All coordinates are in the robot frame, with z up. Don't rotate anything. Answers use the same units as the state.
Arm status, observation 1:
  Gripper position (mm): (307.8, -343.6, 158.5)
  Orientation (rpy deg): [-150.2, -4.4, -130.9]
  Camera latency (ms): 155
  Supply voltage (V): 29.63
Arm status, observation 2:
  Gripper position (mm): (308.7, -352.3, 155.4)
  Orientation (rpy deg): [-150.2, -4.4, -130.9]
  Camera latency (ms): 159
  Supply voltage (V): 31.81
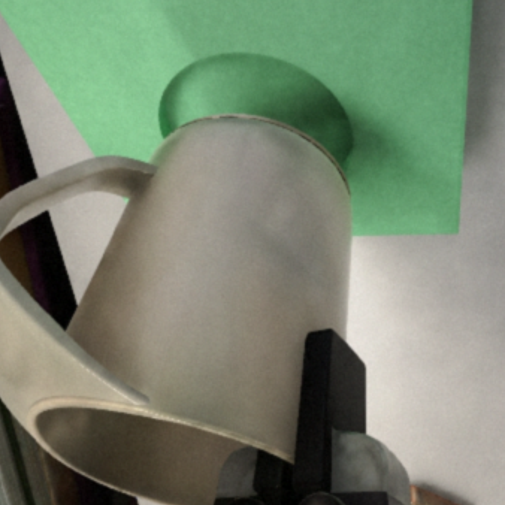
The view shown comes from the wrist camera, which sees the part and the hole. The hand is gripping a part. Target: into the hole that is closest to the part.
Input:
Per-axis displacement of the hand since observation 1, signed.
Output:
(0.9, -8.7, -3.1)

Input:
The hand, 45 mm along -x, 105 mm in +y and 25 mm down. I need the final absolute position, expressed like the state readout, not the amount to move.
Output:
(263.7, -247.3, 130.4)
